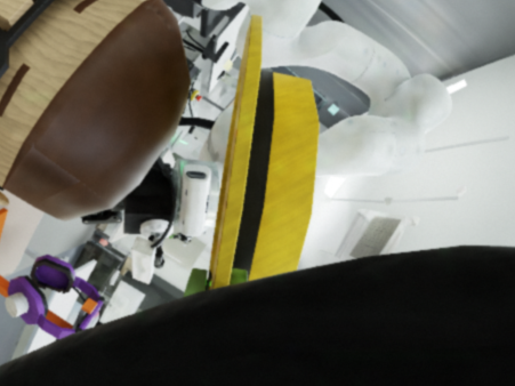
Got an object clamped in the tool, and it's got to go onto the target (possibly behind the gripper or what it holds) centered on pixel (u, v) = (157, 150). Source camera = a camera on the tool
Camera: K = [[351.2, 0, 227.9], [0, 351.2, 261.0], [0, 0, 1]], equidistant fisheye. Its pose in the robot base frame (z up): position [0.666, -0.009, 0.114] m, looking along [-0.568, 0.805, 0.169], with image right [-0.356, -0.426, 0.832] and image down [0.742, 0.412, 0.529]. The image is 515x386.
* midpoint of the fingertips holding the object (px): [216, 292]
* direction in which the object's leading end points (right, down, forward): [-0.99, -0.14, -0.06]
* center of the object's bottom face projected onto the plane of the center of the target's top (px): [156, 151]
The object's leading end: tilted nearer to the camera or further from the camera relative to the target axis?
further
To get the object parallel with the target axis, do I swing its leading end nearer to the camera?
yes
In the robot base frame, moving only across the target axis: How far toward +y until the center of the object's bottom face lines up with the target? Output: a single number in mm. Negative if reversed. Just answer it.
0
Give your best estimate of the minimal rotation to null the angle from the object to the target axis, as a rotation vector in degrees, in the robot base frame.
[-19, 17, 0]
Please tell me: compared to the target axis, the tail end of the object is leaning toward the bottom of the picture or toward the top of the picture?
up
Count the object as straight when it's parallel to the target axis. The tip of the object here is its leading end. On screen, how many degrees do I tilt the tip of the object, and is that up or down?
25°, up
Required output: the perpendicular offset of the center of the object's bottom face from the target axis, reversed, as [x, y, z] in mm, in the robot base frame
[-0.5, -0.4, 0.0]
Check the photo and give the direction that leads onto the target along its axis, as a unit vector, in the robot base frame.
[0.00, 0.00, -1.00]
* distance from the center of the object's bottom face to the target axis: 1 mm
